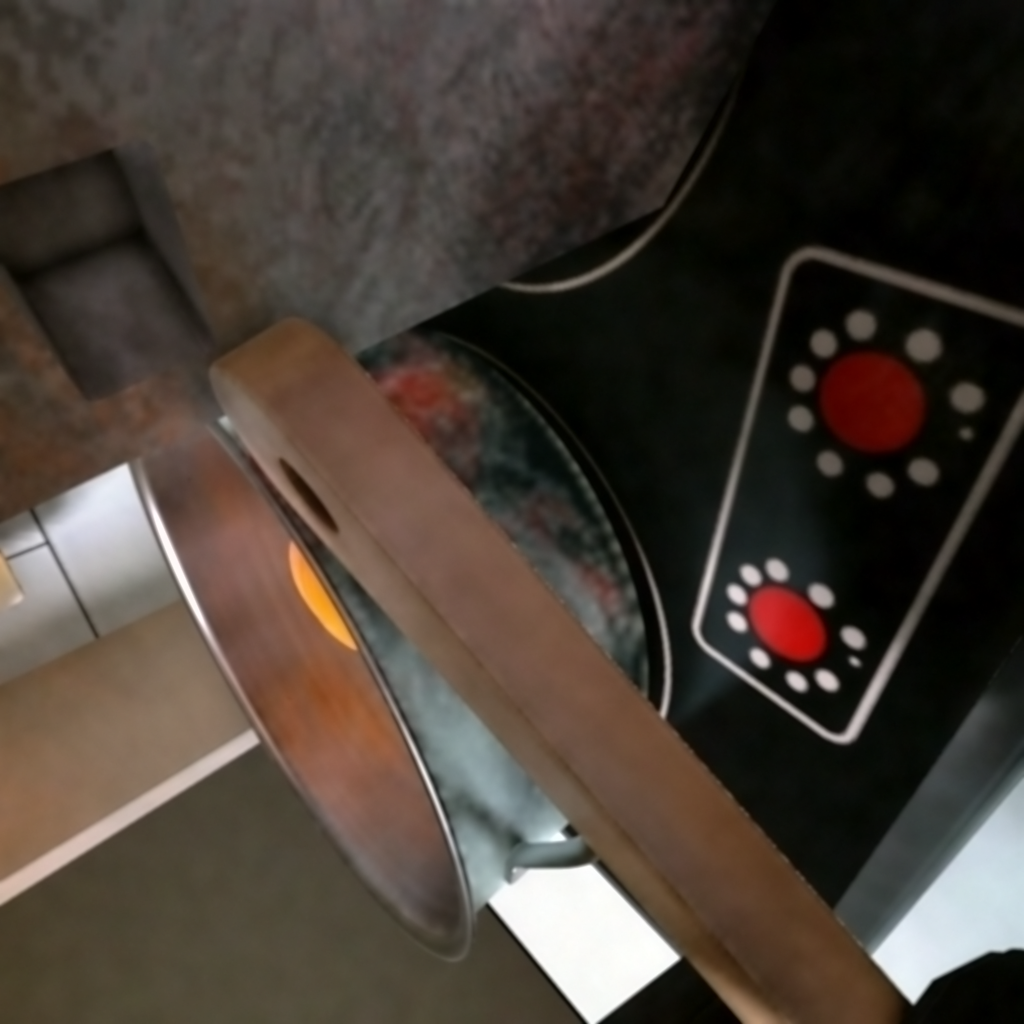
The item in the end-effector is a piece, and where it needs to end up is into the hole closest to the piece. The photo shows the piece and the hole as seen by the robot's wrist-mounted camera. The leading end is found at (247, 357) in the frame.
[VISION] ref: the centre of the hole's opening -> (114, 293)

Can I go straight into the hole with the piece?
Not yet. Swing the piece's back end 8° left and 3° closer to the camera, pivoting on its leading end. Move the piece 5.6 mm left and 12.1 mm closer to the camera. Then push it straight in.

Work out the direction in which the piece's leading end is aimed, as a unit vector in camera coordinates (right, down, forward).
[-0.66, -0.75, 0.08]

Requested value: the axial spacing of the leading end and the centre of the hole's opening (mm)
1.9

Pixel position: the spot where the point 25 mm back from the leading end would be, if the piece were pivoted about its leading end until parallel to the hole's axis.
(407, 605)

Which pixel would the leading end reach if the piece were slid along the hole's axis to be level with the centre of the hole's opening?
(235, 339)
